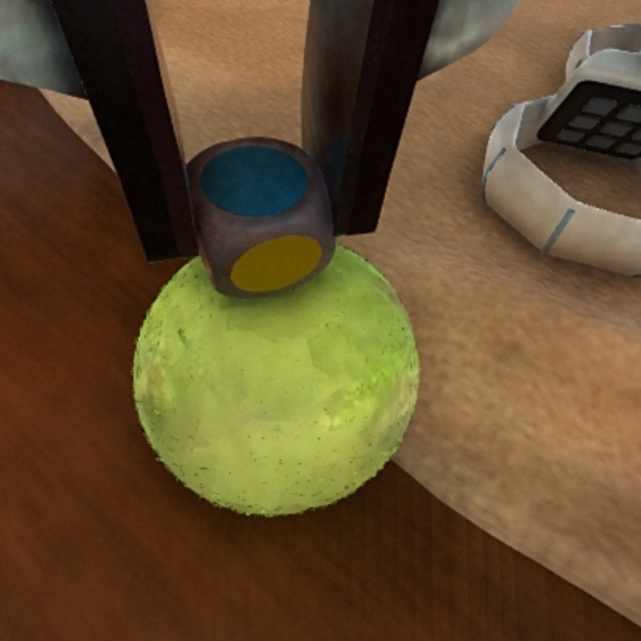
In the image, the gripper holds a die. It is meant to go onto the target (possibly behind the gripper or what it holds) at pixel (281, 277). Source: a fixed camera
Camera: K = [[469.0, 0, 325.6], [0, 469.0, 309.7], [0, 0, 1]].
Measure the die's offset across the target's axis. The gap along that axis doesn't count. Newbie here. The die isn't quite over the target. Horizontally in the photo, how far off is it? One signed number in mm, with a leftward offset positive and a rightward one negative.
+3.8 mm
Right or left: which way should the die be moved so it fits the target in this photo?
right
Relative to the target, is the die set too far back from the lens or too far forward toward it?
Too far back from the lens, 2.7 mm.
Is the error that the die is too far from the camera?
Yes
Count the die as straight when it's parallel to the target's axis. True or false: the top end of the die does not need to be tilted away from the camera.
False
